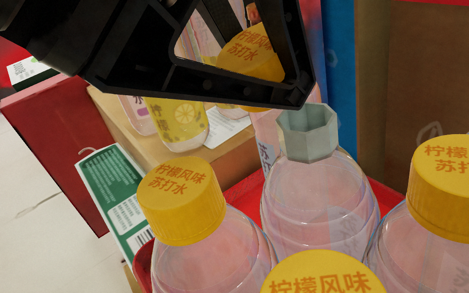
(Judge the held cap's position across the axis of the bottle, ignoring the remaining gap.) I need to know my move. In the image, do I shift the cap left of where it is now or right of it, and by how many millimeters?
Right of it, 12.3 mm
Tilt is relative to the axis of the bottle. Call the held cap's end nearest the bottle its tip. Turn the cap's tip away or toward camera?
toward
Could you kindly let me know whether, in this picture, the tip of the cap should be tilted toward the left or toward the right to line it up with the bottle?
The tip should be tilted toward the left.
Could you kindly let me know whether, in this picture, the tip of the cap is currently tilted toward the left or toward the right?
The tip is tilted toward the right.
